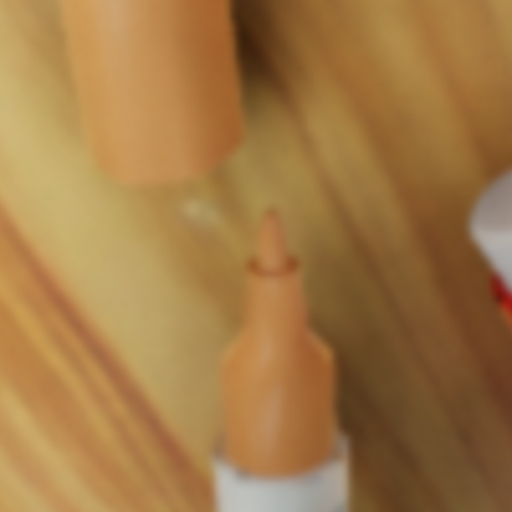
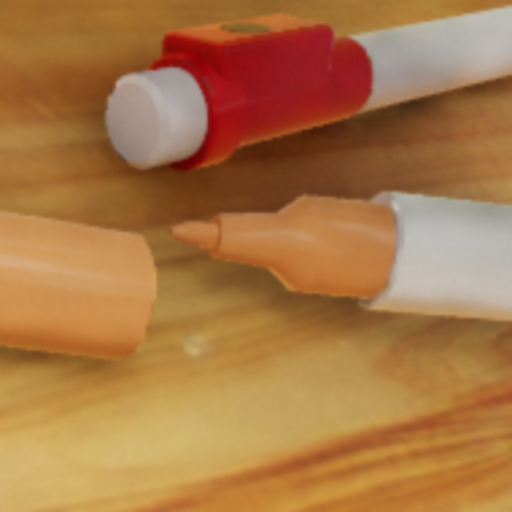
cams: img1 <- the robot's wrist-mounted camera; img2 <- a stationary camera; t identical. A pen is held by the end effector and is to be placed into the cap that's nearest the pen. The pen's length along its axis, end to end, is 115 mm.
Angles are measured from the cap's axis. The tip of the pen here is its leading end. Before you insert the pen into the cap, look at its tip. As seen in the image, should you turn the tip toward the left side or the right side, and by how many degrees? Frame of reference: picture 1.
The left side, 4.2 degrees
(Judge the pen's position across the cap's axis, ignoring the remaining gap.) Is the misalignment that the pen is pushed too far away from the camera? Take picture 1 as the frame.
No
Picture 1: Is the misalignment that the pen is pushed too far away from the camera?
No
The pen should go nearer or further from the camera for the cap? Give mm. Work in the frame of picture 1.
Further, 3.7 mm.
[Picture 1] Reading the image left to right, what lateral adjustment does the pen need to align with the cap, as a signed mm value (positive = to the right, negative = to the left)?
-7.7 mm
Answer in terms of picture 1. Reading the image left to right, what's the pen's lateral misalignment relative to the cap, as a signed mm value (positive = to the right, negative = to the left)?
+7.7 mm
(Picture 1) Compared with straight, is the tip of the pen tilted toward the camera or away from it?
The tip is tilted 7.4° away from the camera.
